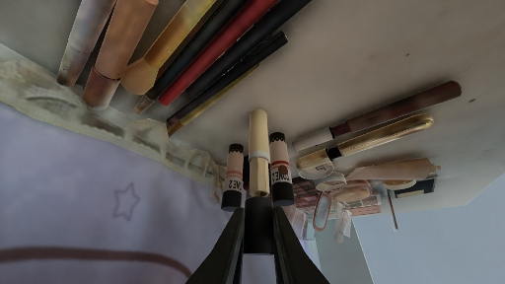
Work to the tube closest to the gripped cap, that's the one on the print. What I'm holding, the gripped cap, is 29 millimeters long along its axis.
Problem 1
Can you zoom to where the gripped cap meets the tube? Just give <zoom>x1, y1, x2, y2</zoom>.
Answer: <zoom>200, 170, 300, 270</zoom>
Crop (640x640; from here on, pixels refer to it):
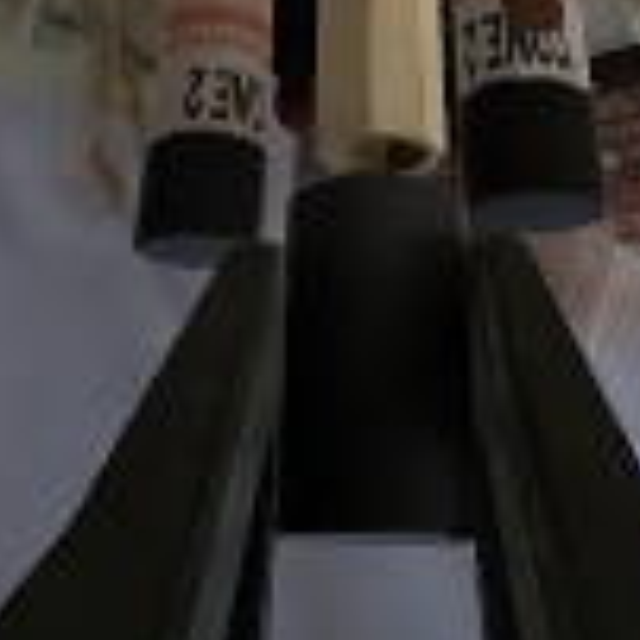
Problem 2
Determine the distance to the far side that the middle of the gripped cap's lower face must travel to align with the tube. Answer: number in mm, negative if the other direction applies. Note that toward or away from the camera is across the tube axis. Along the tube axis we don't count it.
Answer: 1.8
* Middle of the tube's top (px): (380, 155)
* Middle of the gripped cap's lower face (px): (376, 200)
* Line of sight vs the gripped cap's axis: 72°
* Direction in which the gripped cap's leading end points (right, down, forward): [0.02, -0.79, 0.62]
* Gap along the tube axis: 5.4 mm
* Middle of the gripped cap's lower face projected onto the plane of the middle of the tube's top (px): (375, 149)
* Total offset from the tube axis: 1.9 mm
